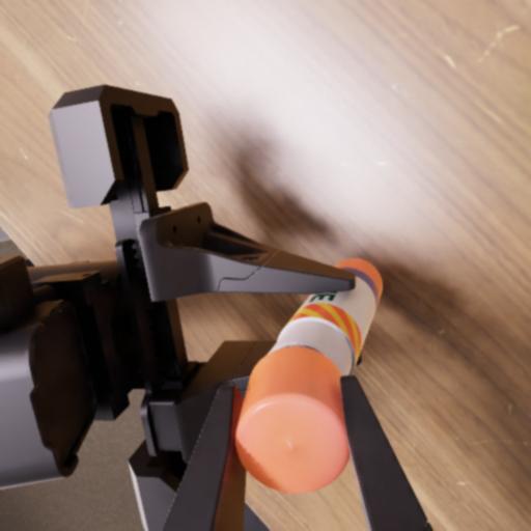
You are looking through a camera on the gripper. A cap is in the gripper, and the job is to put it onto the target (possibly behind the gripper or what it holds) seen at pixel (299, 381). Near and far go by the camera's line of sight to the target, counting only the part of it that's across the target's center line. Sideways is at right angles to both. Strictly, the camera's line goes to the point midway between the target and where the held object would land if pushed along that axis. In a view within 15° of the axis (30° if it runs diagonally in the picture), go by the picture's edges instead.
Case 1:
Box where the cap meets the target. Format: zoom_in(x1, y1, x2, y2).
zoom_in(190, 260, 380, 450)
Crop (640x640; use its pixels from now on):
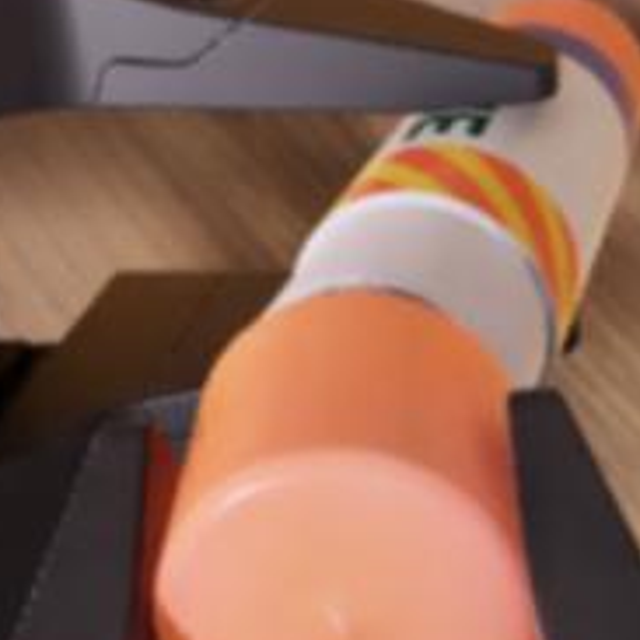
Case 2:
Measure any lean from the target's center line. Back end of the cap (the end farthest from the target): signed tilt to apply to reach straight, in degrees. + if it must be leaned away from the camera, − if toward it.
7°
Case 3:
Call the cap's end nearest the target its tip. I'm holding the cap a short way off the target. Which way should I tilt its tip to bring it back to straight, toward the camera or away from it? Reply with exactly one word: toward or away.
toward
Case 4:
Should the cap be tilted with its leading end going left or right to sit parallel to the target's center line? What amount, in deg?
right, 13 degrees
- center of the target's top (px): (369, 409)
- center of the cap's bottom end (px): (359, 439)
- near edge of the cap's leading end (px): (428, 305)
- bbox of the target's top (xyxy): [238, 279, 510, 534]
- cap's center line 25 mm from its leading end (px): (345, 633)
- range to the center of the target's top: 13.7 cm
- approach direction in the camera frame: [0.34, -0.26, 0.90]
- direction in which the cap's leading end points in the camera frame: [0.10, -0.26, 0.96]
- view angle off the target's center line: 34 degrees
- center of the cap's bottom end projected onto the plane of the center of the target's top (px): (374, 410)
